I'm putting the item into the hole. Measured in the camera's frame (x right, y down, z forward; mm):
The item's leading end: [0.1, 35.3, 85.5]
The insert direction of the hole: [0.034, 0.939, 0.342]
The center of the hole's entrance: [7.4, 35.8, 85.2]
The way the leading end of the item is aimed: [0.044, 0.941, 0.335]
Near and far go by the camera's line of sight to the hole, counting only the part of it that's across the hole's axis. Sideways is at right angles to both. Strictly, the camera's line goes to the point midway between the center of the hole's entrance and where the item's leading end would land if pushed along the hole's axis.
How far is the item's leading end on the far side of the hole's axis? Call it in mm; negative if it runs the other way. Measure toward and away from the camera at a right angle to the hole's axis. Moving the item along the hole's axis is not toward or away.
0.3
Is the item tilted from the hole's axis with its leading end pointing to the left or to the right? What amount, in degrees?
0.6° right
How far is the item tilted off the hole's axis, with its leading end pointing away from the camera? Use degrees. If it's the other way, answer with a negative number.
-0.4
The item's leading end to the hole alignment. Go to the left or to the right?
right
